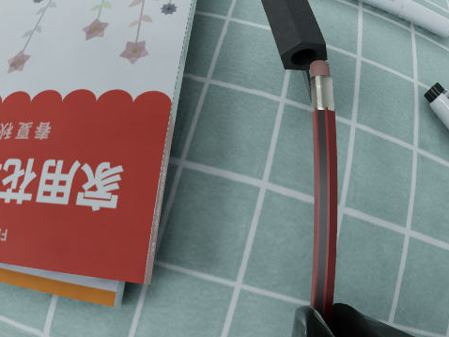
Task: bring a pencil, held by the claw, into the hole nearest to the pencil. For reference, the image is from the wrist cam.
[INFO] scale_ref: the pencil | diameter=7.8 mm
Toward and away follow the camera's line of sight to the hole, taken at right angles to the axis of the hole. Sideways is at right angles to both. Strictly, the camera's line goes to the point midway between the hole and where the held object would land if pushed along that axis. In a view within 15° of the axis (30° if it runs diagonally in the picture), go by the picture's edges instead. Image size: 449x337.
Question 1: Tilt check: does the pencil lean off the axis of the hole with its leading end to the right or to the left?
Right
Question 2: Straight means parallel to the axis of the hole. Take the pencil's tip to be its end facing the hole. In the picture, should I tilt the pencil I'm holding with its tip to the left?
Yes
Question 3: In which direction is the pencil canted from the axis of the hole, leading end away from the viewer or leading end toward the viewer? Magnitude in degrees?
9° toward
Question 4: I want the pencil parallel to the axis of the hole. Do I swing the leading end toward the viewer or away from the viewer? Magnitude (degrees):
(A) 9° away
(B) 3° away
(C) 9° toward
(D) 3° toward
A
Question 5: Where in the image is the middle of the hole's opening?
(304, 57)
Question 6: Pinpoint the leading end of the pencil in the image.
(319, 63)
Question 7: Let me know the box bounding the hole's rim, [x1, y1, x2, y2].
[291, 48, 318, 65]
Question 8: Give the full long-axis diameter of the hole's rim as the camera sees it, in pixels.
28
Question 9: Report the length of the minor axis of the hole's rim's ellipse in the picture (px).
15
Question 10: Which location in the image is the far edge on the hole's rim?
(307, 64)
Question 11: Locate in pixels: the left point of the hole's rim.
(291, 61)
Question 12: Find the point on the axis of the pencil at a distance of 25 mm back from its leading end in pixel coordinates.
(324, 132)
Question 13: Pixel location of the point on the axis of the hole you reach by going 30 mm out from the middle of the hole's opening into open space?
(327, 133)
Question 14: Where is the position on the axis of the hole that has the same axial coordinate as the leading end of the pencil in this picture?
(307, 65)
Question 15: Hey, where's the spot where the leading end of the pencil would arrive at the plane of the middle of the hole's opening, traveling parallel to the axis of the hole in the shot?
(316, 54)
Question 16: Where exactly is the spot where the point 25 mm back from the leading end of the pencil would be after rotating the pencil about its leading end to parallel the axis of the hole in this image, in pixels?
(339, 127)
